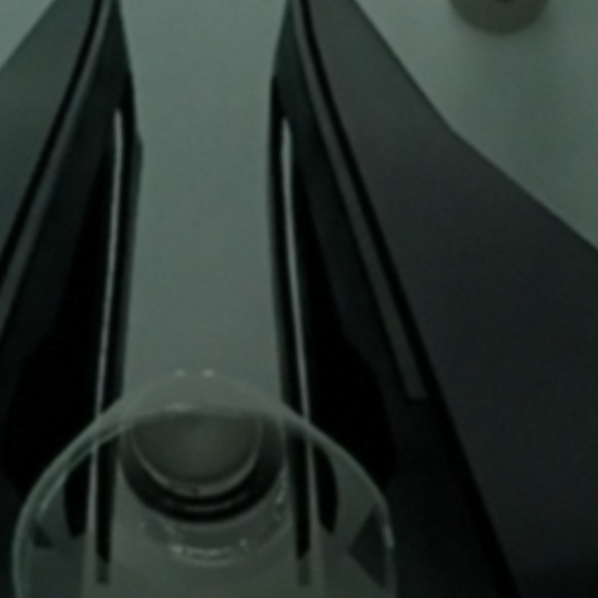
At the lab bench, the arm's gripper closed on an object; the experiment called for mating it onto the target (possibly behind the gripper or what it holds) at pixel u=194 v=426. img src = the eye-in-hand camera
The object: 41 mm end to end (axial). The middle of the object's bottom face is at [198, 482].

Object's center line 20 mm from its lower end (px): [201, 517]

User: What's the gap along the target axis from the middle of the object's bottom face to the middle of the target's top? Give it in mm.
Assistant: Unclear when looking along the axis: about 3 to 15 mm. A side view would help.
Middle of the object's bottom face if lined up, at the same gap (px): [192, 417]
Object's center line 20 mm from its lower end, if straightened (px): [192, 462]
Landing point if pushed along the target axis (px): [200, 487]

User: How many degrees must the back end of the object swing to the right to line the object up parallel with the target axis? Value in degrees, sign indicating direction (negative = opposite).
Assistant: -2

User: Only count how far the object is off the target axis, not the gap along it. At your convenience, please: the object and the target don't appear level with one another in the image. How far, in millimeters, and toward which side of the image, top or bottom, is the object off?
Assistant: Toward the bottom, 7 mm

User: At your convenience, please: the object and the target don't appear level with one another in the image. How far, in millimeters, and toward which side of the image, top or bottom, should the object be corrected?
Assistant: Toward the top, 7 mm

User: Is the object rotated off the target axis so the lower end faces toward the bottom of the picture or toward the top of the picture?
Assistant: Up

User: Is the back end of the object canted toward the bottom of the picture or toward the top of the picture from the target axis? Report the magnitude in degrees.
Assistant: 14° down
